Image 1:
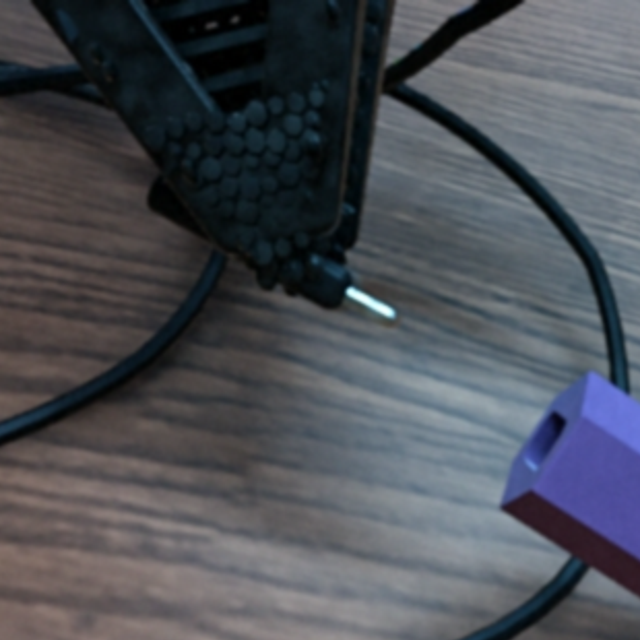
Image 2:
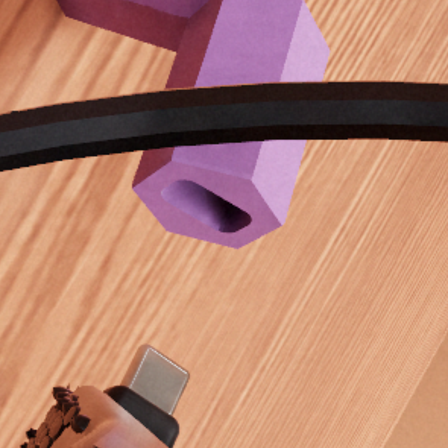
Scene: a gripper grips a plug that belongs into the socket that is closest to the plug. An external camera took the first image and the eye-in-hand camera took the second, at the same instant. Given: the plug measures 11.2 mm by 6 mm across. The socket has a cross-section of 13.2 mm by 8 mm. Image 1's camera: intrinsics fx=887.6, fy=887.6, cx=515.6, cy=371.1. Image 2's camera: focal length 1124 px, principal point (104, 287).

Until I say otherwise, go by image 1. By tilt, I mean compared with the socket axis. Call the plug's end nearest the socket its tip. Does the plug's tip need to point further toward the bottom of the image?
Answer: Yes
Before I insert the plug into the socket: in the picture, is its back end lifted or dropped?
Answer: Dropped
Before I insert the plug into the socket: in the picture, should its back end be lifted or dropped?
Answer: Lifted
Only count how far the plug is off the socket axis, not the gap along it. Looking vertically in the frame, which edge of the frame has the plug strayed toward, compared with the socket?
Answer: The top edge
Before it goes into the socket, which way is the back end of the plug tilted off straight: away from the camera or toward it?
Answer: The back end is tilted 7° away from the camera.
